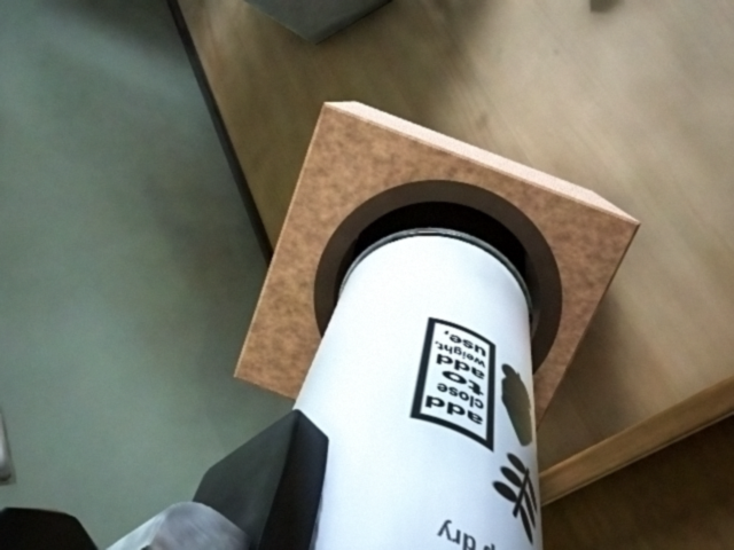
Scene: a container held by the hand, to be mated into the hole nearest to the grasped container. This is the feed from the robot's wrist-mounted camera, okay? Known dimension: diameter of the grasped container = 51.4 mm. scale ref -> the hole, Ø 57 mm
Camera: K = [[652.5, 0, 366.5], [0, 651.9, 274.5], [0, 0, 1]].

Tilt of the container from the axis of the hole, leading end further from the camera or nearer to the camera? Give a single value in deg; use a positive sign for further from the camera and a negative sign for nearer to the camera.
-14

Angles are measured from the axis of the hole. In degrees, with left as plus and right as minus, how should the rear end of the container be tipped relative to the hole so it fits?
-3°

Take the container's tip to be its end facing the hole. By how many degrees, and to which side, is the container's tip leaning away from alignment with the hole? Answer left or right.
3 degrees, right

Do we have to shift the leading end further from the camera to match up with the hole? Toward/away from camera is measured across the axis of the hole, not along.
no

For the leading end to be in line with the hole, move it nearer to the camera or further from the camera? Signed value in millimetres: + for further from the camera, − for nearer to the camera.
-0.9
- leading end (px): (433, 314)
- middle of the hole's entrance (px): (435, 303)
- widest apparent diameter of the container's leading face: 194 px
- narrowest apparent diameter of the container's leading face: 162 px
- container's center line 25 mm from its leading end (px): (423, 371)
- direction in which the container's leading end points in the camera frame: [0.18, -0.48, 0.86]
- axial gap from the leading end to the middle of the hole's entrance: 7.1 mm
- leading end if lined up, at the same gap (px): (434, 311)
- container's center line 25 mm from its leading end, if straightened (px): (430, 349)
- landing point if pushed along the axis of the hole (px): (433, 306)
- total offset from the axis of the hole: 1.0 mm
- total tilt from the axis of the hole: 14°
